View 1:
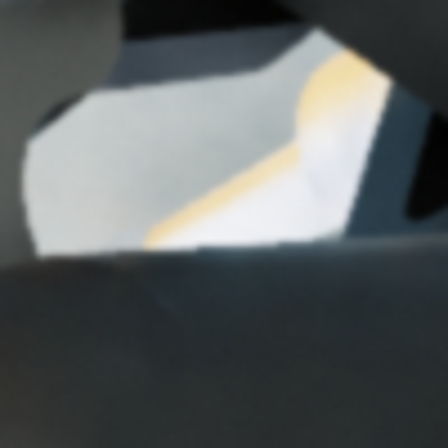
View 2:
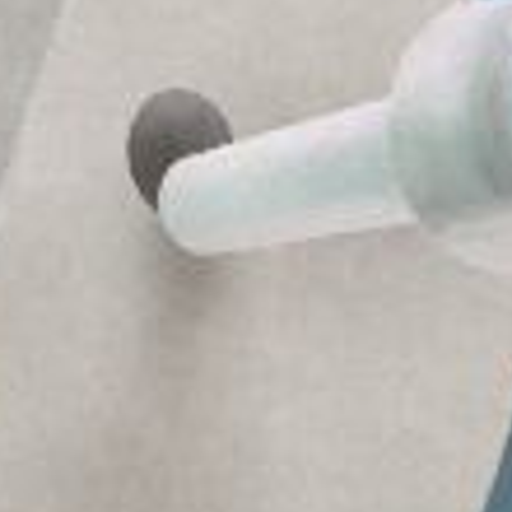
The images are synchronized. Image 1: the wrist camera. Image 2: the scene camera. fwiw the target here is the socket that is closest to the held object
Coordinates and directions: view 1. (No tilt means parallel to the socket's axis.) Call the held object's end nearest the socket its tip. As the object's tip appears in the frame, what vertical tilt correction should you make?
Tip tilted down
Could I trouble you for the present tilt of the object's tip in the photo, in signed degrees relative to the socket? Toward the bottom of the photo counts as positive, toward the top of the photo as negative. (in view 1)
-2°
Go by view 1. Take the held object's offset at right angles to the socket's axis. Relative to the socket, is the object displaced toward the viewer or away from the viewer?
Away from the viewer
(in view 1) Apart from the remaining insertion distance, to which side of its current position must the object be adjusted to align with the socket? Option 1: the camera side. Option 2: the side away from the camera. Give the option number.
1
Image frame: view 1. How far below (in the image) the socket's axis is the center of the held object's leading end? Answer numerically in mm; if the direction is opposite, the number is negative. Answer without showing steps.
-0.1
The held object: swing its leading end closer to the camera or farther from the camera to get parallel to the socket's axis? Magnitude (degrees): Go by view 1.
closer, 1 degree
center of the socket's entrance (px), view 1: (142, 278)
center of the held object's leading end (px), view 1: (173, 258)
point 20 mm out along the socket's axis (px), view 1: (274, 202)
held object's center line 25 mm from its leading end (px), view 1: (343, 171)
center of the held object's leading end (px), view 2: (198, 205)
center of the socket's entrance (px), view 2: (182, 155)
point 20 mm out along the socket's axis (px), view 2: (384, 114)
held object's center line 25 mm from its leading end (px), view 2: (443, 149)
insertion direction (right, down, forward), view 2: [-0.57, 0.14, 0.81]
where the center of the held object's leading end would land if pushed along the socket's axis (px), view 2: (190, 207)
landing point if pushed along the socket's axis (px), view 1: (168, 261)
